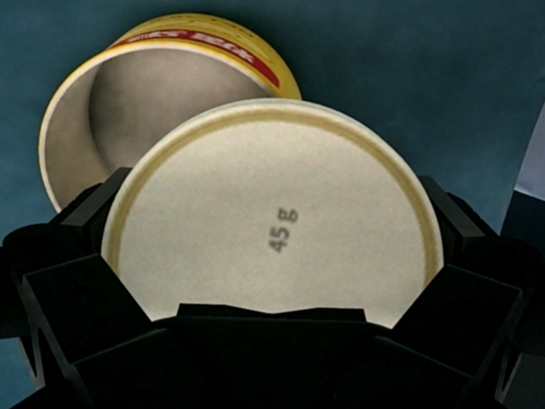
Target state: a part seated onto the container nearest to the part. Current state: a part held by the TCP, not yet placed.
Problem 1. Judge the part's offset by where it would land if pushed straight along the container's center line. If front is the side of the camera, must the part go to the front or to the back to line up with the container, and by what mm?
To the front, 3 mm.
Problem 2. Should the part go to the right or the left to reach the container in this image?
The left
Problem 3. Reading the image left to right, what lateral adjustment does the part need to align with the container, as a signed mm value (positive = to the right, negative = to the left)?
-29 mm
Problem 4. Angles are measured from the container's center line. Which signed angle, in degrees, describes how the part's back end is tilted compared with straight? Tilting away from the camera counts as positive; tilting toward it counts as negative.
-14°
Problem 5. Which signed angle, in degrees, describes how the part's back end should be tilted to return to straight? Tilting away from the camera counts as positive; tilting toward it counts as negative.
+14°
